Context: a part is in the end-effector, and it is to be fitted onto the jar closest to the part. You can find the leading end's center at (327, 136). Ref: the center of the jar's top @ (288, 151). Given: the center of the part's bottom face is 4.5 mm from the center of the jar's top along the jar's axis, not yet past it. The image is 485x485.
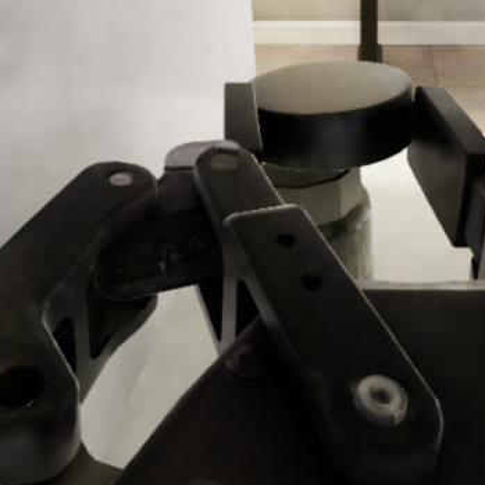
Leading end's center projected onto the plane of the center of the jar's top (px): (327, 151)
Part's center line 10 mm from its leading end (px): (324, 100)

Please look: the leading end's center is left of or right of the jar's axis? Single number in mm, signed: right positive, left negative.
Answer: 10.3

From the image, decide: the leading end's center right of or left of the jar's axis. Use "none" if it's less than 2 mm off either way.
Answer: Right
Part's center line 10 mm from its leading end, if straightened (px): (326, 100)

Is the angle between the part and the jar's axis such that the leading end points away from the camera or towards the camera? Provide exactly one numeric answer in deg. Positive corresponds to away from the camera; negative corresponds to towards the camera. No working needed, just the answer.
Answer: -4

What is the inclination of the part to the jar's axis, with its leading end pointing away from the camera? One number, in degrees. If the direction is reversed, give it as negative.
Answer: -4
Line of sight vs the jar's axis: 63°
